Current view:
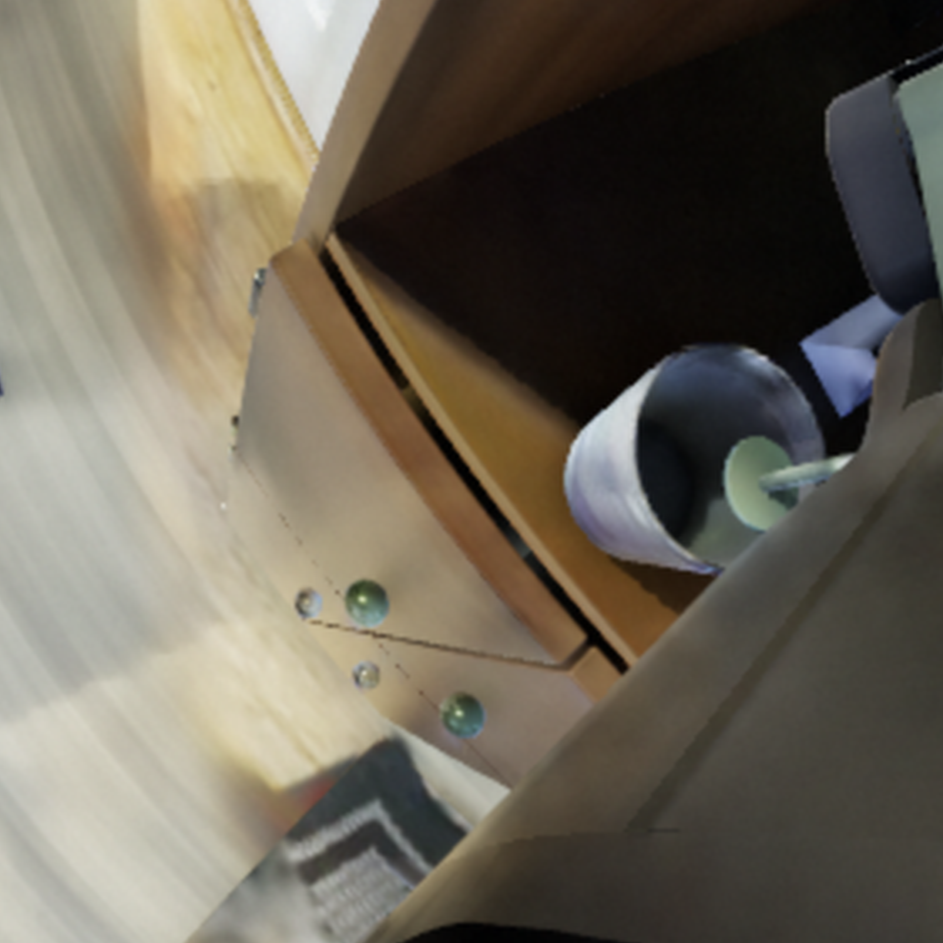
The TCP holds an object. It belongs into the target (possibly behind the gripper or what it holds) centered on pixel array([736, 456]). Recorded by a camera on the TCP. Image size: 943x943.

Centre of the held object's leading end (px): [759, 484]
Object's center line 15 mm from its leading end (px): [797, 476]
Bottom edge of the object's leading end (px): [772, 530]
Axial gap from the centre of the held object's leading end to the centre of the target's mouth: 9.8 mm
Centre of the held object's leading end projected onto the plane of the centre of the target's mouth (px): [740, 489]
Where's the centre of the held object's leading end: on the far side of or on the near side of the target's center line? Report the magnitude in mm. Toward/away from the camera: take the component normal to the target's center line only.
Near side, 1.6 mm
